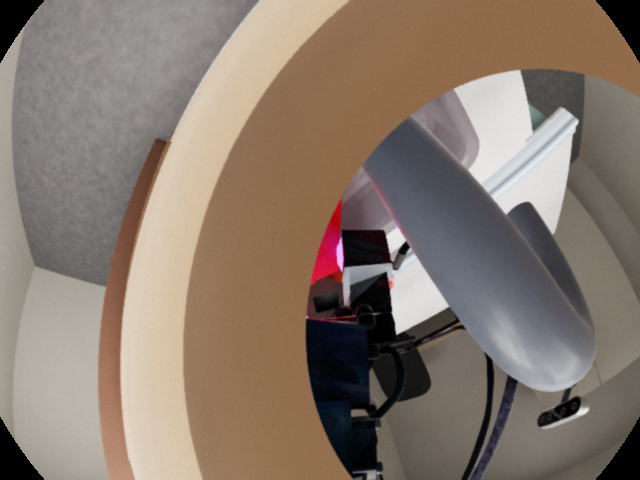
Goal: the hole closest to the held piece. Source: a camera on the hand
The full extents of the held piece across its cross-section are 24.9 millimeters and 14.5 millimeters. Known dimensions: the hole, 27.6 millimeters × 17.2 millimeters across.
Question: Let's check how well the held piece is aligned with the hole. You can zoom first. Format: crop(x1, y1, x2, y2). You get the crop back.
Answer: crop(270, 230, 370, 330)
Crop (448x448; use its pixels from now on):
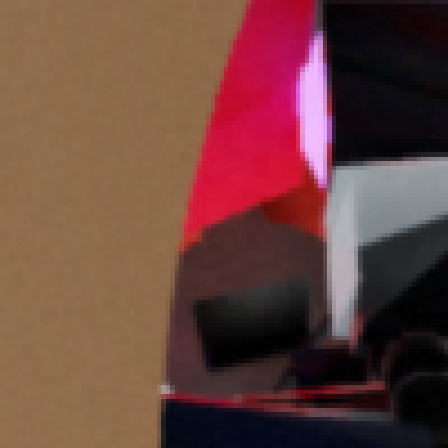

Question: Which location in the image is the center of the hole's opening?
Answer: (259, 322)

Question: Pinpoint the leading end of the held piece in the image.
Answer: (220, 180)

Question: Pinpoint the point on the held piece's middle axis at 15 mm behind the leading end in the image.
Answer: (217, 135)

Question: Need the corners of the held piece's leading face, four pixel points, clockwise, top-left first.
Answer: (136, 174), (268, 119), (305, 185), (170, 243)

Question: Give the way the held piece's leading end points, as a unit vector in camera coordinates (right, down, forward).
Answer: [0.03, 0.57, 0.82]

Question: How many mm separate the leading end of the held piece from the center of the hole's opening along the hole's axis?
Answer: Can't tell exactly at this size: probably 58 to 85 mm. A closer look would help.

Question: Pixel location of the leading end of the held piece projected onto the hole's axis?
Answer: (249, 179)

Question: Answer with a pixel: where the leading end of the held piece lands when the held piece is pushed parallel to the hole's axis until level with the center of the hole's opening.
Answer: (237, 322)

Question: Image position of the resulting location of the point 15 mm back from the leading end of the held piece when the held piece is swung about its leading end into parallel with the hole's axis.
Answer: (215, 134)

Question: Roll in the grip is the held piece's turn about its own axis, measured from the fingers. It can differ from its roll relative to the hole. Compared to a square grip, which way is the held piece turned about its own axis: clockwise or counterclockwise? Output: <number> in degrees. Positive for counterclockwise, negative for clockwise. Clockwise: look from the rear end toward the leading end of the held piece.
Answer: 24.1

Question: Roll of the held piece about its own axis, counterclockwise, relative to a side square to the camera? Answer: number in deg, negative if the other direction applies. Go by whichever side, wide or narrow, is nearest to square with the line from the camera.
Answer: 21.3

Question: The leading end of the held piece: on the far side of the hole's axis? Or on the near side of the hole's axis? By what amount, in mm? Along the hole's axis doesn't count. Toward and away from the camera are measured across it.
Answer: 0 mm

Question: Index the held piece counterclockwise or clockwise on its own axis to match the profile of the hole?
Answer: clockwise

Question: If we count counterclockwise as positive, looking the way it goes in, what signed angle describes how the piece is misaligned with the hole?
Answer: 11.6°

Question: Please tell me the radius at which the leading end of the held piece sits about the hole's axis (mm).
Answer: 5
